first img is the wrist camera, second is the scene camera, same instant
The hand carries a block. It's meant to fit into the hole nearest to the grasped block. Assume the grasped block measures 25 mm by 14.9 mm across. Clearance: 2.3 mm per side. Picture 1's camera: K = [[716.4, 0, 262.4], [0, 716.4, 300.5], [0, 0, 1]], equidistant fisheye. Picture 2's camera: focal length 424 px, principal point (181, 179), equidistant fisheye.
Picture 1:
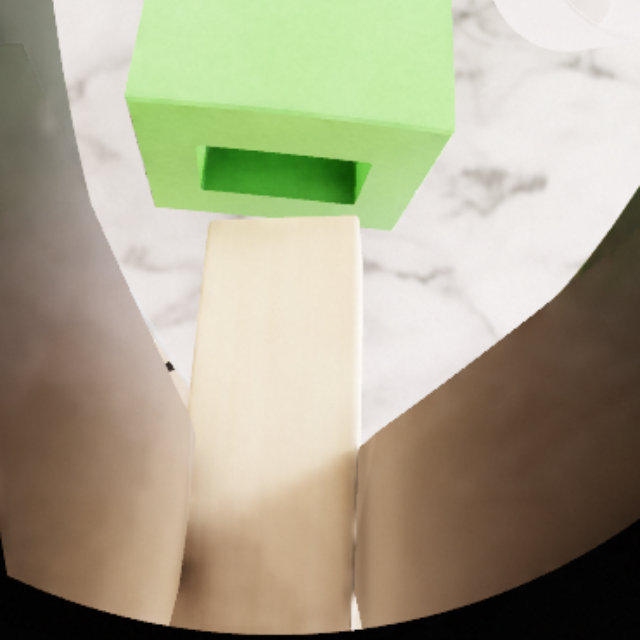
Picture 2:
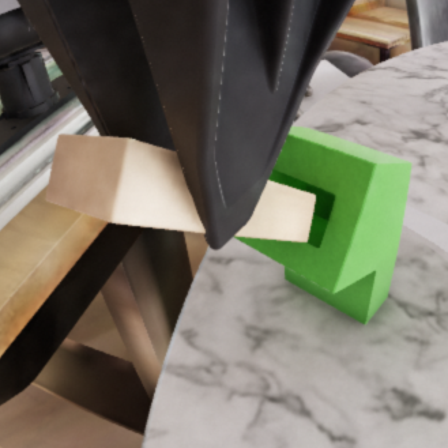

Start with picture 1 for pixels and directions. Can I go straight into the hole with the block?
No. Swing the block's rear end 12.6° to the far side, pivoting on its leading end. Turn it 12.6° clockwise, as seen from its rear end. Move the block 2.2 mm left. Then slide it straight in.

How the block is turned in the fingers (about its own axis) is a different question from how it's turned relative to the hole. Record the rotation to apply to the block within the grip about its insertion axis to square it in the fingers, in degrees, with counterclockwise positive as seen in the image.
-12.3°

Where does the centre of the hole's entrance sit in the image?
(280, 176)

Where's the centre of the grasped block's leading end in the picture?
(288, 239)

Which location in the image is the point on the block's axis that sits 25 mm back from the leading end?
(280, 375)

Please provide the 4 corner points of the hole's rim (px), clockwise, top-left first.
(195, 145), (372, 163), (354, 205), (200, 189)

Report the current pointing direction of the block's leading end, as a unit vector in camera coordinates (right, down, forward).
[0.06, -0.89, 0.45]

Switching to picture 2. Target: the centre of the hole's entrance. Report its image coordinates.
(292, 206)

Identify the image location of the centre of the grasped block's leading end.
(278, 212)

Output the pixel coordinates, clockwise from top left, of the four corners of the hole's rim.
(266, 166), (336, 195), (319, 249), (254, 216)

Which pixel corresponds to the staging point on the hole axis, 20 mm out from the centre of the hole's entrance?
(257, 212)

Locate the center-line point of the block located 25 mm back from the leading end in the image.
(233, 203)

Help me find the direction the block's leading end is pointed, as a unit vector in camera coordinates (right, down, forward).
[0.67, 0.16, 0.72]

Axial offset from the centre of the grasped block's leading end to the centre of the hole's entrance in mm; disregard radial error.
11.6 mm

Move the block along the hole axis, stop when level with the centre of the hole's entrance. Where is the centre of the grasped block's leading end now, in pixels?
(297, 208)

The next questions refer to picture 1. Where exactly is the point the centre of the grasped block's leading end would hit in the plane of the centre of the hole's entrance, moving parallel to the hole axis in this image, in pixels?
(293, 178)
